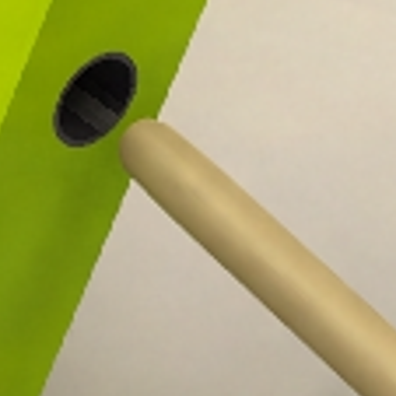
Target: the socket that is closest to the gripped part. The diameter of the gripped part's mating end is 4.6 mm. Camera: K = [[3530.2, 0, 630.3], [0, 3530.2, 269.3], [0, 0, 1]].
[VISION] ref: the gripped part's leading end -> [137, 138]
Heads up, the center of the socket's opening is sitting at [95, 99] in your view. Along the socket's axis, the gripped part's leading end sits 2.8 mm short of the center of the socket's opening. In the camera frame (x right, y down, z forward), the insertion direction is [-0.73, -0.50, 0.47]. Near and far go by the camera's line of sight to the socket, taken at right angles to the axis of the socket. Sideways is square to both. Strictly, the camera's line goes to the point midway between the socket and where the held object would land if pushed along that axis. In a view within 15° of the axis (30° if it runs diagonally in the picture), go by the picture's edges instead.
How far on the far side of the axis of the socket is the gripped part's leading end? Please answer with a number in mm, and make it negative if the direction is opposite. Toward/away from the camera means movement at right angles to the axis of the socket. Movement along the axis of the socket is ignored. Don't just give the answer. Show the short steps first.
Leading end at [137, 138], socket at [95, 99]
Gap along the axis ≈ 2.8 mm
Pushed straight in, it lands at [108, 117]
Its miss has a component of 20.9 px farther from the camera
Scale that way ≈ 9.02 px/mm
Offset = 20.9 / 9.02 = 2.3 mm
Final answer: +2.3
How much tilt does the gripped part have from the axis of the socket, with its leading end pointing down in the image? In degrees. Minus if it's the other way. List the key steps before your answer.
Leading end at [137, 138]
10 mm back along its center line: [231, 226]
If it were straight, that would be at [239, 213]
The difference has a component of 14.9 px down in the image
At about 15.46 px/mm, that's 14.9 / 15.46 = 1.0 mm
Its tail end leans asin(1.0 / 10) = 6° that way, so its leading end points up in the image
Final answer: -6
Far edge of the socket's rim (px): [118, 116]
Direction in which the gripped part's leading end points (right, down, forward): [-0.68, -0.59, 0.44]
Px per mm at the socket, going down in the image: 15.2
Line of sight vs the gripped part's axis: 57°
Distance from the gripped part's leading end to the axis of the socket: 2.4 mm
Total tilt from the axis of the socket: 6°
